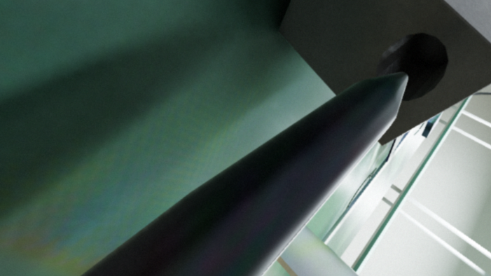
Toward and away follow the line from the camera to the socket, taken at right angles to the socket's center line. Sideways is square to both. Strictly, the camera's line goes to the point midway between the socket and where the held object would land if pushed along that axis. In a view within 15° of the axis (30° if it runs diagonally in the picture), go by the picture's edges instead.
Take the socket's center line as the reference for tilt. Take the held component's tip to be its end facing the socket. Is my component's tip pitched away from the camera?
No.
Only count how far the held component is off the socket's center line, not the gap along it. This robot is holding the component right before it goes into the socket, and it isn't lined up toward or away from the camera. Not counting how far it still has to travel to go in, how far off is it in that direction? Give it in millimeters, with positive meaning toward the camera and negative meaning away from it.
+4.5 mm
